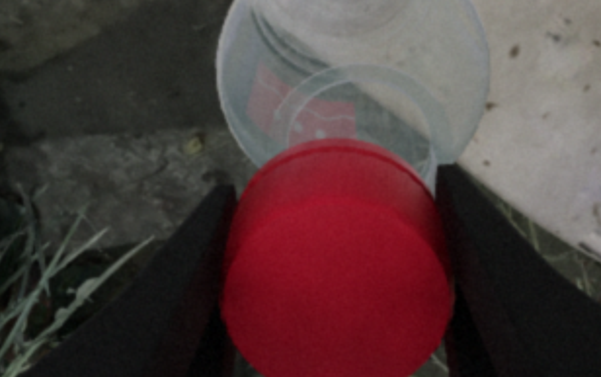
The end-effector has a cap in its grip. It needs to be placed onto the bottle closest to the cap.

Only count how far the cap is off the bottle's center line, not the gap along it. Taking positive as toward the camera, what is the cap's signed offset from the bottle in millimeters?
-3.5 mm
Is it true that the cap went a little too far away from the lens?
Yes
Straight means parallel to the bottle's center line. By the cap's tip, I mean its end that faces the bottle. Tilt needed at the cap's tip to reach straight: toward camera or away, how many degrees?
Toward, 2°
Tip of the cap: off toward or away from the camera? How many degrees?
Away, 2°
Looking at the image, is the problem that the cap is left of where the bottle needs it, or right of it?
It's left of it.
